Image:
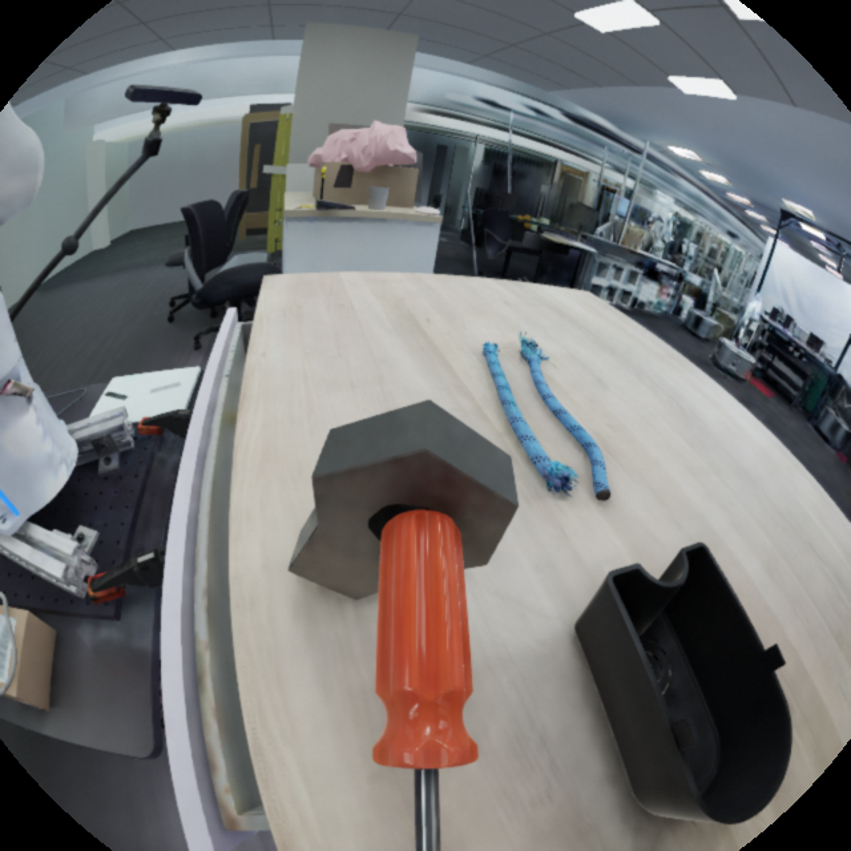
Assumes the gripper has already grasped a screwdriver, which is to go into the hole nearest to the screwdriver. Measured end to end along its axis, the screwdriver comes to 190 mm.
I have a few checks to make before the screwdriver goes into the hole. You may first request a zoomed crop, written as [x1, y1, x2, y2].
[250, 340, 720, 810]
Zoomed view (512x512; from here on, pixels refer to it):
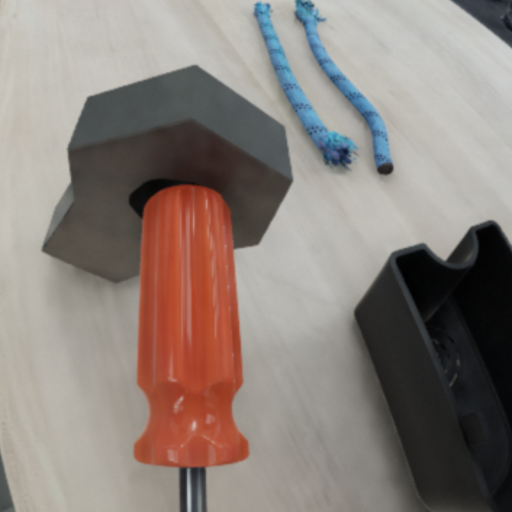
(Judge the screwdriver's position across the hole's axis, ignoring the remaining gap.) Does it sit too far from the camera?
No.
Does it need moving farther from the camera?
Yes.
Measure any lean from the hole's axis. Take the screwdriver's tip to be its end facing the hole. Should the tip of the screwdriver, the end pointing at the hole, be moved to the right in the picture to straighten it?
Yes
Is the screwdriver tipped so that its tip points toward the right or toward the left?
Its tip points toward the left.
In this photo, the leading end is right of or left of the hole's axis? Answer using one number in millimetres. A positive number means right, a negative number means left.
+4.5
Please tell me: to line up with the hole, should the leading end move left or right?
Left
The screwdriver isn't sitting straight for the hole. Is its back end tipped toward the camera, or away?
Away
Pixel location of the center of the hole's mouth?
[173, 206]
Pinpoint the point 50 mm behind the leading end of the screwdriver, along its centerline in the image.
[189, 345]
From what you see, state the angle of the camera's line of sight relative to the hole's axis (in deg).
55°
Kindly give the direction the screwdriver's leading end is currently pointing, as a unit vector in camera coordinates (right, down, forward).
[-0.02, -0.68, 0.73]
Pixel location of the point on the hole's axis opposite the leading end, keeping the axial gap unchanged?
[172, 215]
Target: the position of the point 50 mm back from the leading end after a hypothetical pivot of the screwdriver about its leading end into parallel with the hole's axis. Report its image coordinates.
[174, 341]
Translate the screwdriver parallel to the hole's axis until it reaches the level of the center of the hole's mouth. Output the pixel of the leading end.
[187, 192]
